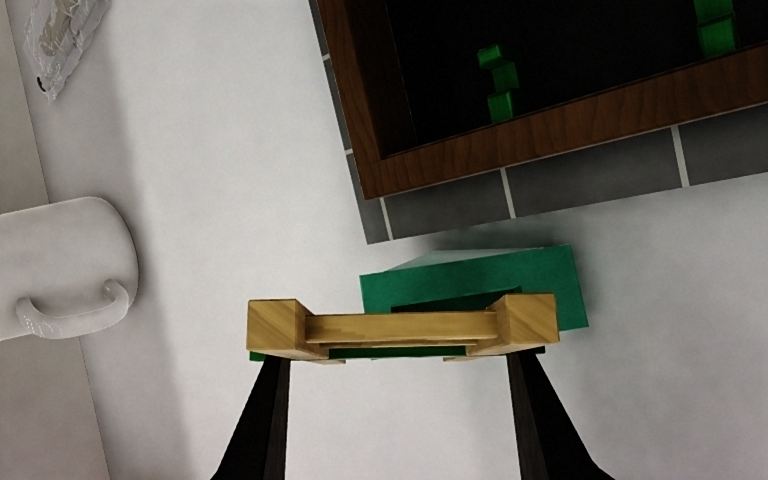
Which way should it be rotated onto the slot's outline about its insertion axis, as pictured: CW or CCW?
CCW

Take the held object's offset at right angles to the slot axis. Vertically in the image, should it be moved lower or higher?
Higher

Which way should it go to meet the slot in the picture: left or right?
Right

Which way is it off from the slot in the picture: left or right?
Left

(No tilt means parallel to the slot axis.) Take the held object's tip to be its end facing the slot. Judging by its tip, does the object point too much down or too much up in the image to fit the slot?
down

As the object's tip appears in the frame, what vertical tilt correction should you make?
Tip tilted up
